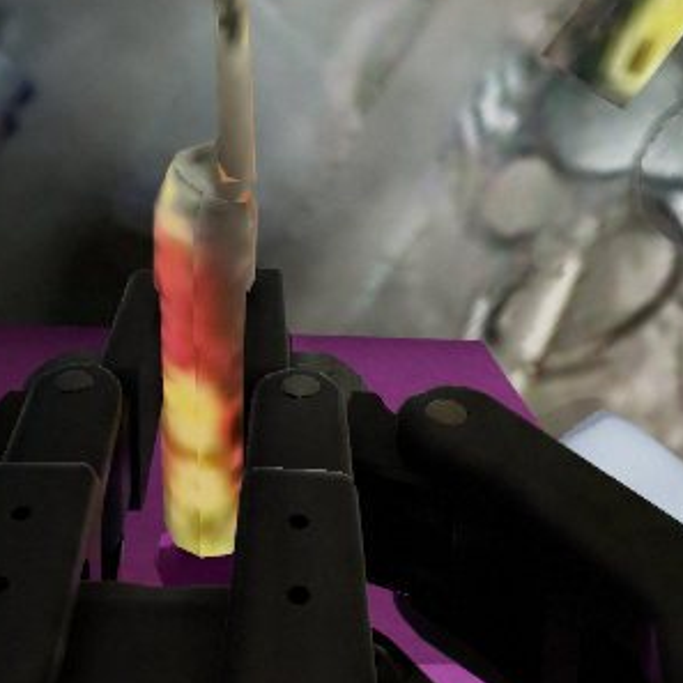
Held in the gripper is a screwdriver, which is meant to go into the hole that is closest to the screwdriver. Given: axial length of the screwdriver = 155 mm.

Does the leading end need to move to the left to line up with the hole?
yes
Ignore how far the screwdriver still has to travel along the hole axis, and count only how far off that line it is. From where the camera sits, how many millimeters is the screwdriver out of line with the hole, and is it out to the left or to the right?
1 mm, to the right
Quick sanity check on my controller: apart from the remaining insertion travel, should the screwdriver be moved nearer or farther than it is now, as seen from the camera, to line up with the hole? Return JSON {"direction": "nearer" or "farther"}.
{"direction": "farther"}
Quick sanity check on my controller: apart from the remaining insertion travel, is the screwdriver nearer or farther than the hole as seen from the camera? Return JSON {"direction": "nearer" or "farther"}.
{"direction": "nearer"}
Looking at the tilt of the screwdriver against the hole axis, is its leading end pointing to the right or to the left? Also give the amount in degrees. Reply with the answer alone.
right, 8 degrees
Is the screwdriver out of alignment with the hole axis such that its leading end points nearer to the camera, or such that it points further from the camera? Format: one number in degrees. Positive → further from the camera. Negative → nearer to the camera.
2
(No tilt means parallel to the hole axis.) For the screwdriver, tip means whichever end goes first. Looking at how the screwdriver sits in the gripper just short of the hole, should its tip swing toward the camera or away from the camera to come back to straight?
Its tip should swing 2° toward the camera.
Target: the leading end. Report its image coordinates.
[211, 517]
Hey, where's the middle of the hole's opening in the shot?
[202, 560]
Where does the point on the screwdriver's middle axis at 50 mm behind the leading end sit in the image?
[203, 284]
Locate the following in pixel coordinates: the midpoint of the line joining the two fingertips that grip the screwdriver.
[207, 321]
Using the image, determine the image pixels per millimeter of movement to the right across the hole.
5.0
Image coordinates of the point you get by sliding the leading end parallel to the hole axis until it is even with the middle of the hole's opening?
[203, 578]
